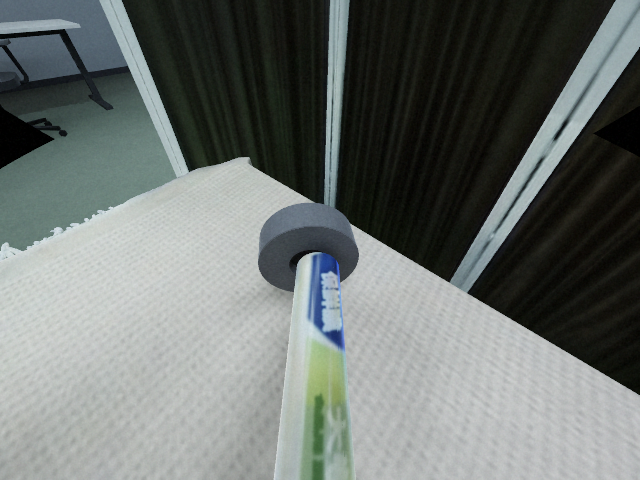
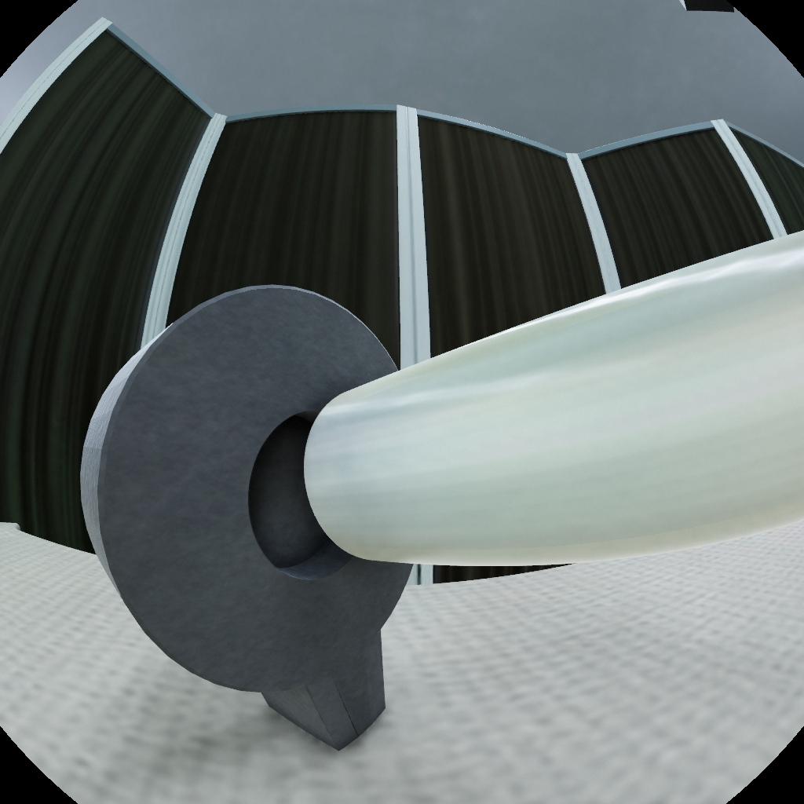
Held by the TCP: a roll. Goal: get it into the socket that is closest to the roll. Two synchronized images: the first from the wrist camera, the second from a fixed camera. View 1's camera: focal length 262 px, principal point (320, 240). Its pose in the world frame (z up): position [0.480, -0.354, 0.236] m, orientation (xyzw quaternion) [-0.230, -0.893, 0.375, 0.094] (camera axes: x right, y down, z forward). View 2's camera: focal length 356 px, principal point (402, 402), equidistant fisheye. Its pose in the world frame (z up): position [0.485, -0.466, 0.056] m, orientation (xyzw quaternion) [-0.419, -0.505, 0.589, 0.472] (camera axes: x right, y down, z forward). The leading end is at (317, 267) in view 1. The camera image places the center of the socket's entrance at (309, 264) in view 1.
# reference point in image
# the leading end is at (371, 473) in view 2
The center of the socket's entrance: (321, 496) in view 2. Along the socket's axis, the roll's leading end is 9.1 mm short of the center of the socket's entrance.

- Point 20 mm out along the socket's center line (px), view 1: (311, 281)
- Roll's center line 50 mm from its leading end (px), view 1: (317, 312)
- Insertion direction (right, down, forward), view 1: [-0.12, -0.69, 0.71]
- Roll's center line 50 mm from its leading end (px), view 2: (608, 429)
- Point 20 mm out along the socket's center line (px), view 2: (395, 503)
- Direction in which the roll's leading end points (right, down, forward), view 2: [-0.75, 0.24, 0.62]
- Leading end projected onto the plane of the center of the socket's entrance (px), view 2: (341, 472)
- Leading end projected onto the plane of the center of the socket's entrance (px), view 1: (316, 259)

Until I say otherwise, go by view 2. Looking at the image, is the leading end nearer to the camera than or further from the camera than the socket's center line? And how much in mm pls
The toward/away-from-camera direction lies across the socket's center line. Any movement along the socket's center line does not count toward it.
Further, 6.2 mm

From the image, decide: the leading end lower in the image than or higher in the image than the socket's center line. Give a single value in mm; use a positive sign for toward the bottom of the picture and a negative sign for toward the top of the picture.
-5.8

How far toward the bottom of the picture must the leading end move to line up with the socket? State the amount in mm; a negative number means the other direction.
5.8

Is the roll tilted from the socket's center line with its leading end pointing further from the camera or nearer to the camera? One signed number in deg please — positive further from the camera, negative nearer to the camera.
8

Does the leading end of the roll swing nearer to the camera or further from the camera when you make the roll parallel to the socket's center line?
Nearer

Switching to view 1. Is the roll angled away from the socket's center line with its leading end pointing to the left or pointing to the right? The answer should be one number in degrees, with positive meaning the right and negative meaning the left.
7

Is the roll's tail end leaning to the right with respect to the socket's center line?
No
